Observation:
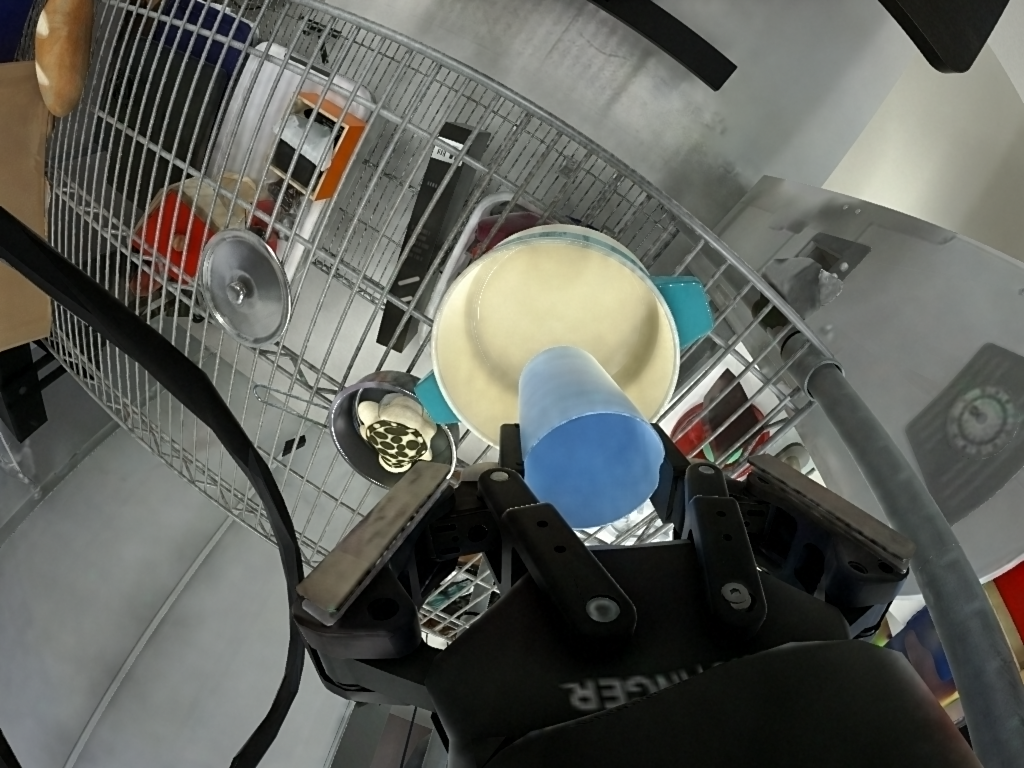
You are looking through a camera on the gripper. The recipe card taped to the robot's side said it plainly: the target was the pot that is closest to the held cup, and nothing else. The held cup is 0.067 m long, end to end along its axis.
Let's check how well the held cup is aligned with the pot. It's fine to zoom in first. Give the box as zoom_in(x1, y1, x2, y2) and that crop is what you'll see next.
zoom_in(290, 140, 720, 570)
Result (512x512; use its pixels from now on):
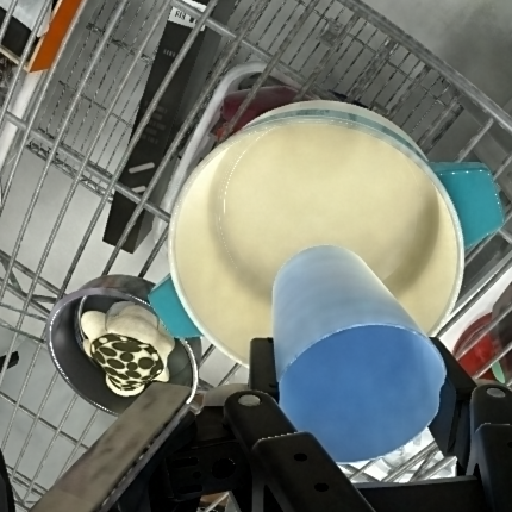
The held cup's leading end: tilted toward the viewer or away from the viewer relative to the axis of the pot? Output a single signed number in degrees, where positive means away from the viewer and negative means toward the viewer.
+5
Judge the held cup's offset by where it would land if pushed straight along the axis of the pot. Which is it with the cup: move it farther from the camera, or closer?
Move it farther from the camera, 1.7 mm.
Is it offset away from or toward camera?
Toward
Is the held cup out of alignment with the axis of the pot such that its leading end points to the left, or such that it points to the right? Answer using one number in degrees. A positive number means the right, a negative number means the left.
-13
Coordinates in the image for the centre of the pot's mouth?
[312, 268]
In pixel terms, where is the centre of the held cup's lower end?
[322, 290]
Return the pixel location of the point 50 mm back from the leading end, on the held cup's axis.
[350, 366]
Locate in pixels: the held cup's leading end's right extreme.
[370, 293]
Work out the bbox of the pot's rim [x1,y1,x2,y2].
[172, 124, 458, 381]
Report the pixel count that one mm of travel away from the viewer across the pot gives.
2.2
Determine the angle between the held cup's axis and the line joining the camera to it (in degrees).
29°
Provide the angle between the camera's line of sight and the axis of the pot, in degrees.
29°
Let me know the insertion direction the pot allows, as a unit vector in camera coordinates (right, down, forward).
[0.17, -0.50, 0.85]
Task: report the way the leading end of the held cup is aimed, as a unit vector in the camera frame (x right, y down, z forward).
[-0.07, -0.45, 0.89]
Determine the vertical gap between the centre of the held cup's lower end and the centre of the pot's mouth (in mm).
18.4 mm
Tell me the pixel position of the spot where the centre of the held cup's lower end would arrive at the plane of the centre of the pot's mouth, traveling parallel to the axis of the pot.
[325, 267]
